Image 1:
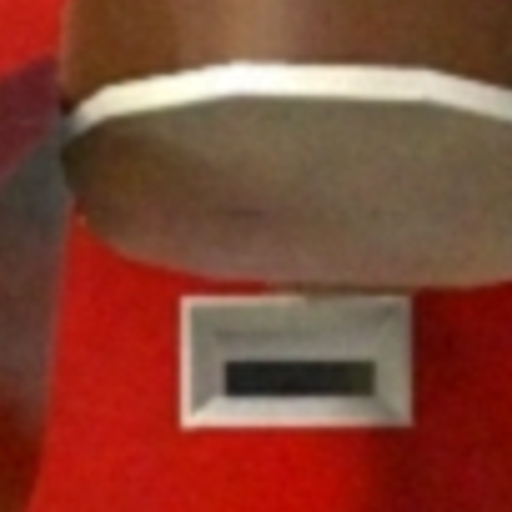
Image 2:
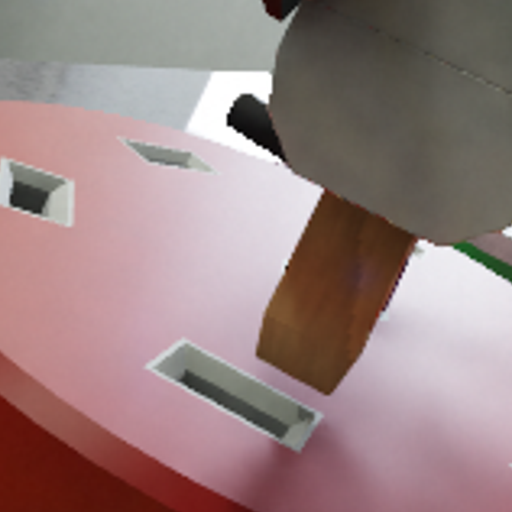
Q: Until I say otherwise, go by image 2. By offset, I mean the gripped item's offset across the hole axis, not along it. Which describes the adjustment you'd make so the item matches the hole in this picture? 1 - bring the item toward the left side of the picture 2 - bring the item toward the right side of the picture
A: 1
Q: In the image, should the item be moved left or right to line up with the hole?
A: Left
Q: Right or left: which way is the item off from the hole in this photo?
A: It's off to the right.
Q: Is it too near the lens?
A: No
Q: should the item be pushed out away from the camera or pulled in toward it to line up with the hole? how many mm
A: pulled in toward the camera, 4.0 mm
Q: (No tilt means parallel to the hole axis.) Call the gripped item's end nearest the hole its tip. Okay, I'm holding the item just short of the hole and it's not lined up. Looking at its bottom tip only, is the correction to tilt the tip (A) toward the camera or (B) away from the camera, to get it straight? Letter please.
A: B
